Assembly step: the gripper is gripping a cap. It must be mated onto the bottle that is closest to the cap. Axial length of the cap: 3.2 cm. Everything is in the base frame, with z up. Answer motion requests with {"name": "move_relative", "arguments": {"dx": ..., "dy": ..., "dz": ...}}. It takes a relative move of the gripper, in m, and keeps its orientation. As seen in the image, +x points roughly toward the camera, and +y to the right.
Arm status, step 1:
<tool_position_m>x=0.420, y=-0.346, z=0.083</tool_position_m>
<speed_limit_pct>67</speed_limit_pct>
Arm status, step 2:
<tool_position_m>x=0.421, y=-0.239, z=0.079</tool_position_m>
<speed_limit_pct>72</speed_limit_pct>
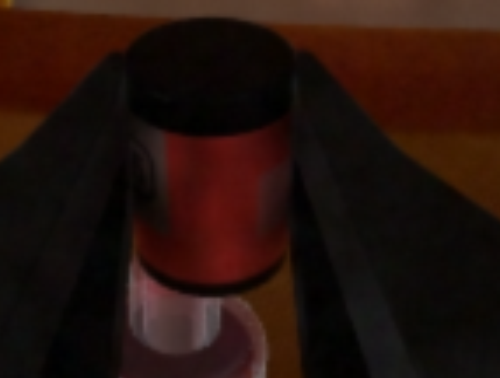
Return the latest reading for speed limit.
72%
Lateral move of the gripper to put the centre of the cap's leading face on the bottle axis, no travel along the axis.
{"name": "move_relative", "arguments": {"dx": 0.002, "dy": -0.005, "dz": 0.000}}
